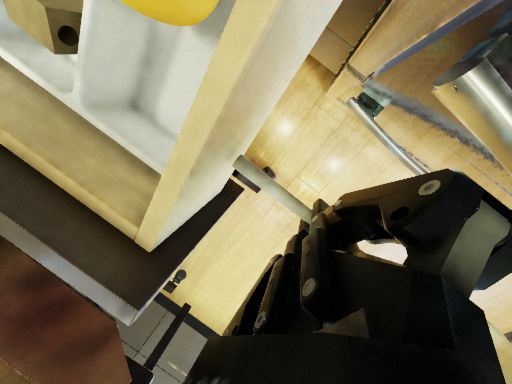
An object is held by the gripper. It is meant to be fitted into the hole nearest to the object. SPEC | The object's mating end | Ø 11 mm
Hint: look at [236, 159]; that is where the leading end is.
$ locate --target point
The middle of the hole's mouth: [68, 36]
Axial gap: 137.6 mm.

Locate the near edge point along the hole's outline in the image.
[58, 28]

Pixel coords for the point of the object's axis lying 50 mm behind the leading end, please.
[291, 203]

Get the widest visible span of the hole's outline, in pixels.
23 px

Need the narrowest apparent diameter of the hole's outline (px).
18 px

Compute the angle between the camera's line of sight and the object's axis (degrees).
85 degrees

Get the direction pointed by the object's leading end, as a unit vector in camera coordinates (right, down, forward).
[-0.79, -0.61, -0.10]

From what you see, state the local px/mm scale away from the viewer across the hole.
1.9

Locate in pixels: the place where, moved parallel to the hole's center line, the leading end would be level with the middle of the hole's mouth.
[75, 32]

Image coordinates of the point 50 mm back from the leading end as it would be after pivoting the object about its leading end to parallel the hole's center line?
[292, 204]

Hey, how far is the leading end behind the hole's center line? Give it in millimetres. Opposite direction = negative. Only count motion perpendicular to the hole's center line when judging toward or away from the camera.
2

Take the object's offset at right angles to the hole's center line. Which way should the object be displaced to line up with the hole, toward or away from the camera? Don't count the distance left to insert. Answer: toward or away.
toward

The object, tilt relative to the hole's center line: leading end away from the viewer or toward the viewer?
Toward

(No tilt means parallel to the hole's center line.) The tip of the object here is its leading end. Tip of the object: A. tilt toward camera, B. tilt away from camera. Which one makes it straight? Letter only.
B
